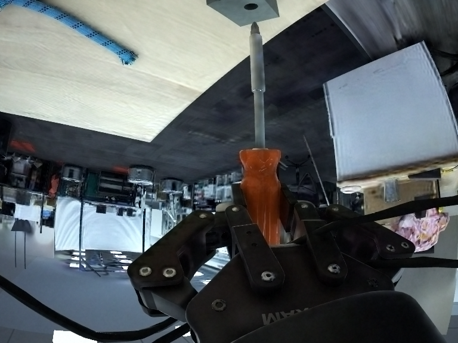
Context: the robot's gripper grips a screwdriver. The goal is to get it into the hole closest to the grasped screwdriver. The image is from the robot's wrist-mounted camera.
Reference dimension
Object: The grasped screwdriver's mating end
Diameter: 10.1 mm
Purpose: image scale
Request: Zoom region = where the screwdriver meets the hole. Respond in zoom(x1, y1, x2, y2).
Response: zoom(200, 0, 300, 100)
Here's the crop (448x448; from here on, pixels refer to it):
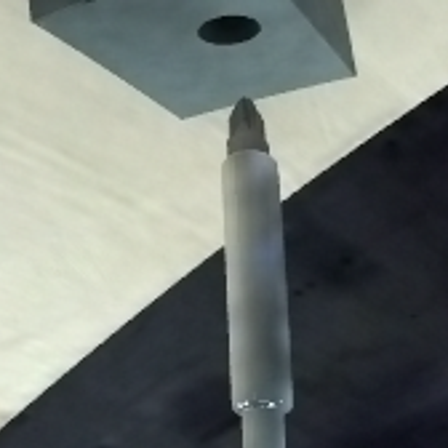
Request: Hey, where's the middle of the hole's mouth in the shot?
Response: (229, 30)
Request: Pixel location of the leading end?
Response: (244, 100)
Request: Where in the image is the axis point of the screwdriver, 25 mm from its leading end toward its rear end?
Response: (252, 216)
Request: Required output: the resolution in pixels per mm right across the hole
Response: 5.3
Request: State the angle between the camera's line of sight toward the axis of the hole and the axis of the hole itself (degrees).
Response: 60
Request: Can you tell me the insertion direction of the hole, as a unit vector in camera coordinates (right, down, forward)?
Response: [-0.10, -0.98, -0.19]
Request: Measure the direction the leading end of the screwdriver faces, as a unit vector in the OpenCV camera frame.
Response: [-0.02, -1.00, -0.07]
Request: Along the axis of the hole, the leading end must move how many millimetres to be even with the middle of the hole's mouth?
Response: 19 mm
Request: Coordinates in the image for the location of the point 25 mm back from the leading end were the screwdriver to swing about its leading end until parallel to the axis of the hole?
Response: (261, 223)
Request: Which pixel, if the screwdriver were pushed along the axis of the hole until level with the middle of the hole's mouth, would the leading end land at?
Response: (232, 16)
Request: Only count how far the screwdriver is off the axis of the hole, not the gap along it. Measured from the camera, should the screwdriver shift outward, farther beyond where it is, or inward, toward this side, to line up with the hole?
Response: Outward
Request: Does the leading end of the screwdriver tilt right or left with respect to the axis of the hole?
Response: right
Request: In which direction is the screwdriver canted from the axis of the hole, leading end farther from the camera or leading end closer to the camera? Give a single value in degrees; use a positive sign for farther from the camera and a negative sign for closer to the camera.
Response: 8
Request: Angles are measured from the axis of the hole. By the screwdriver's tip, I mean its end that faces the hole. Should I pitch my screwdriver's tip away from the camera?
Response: No.
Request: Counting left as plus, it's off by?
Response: -1 mm
